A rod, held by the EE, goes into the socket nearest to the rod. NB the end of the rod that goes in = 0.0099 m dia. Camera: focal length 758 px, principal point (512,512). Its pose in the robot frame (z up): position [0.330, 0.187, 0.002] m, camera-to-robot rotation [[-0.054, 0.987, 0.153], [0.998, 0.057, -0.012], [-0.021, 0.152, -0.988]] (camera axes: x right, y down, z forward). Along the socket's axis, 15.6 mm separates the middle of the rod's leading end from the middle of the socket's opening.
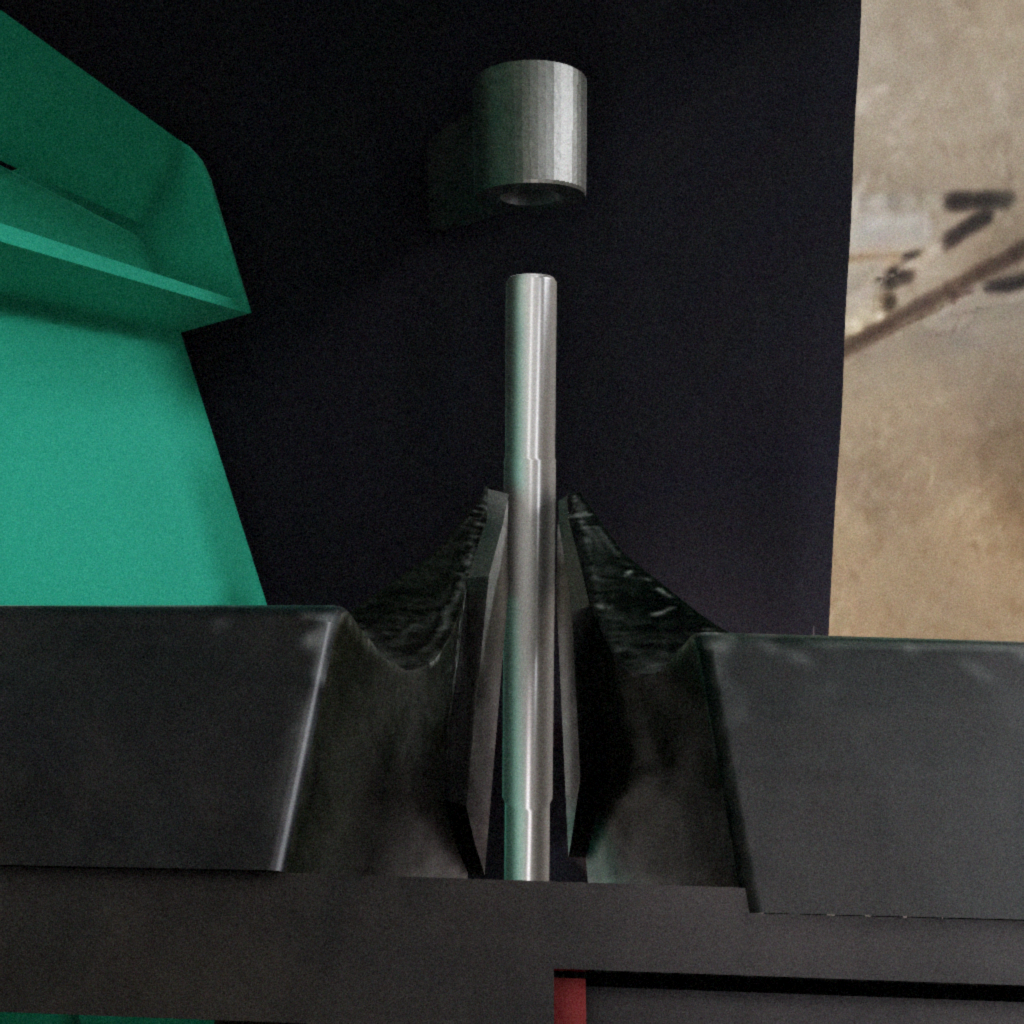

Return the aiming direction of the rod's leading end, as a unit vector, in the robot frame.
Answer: [-1.00, -0.05, -0.07]
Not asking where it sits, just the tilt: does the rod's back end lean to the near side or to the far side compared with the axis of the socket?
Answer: near side
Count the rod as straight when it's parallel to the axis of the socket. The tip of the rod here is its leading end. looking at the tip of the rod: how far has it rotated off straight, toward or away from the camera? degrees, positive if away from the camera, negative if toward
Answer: +4°
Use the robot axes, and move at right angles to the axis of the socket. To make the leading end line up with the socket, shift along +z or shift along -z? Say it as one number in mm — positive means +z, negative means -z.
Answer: -3.5
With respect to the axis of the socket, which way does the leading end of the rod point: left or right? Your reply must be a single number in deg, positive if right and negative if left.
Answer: 1
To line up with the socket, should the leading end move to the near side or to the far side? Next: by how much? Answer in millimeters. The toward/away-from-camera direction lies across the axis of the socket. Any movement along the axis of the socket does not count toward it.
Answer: 3.5 mm to the far side
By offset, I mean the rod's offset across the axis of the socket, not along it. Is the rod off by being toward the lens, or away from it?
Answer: Toward the lens, 3.5 mm.
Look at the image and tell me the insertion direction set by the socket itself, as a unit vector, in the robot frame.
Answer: [-1.00, -0.06, 0.00]
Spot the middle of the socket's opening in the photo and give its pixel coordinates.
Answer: (530,197)
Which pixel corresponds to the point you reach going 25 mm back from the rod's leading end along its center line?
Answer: (530,407)
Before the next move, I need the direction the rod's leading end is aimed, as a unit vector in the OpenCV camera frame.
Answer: [0.01, -1.00, -0.09]
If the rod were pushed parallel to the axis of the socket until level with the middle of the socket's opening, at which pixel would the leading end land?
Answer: (531,193)
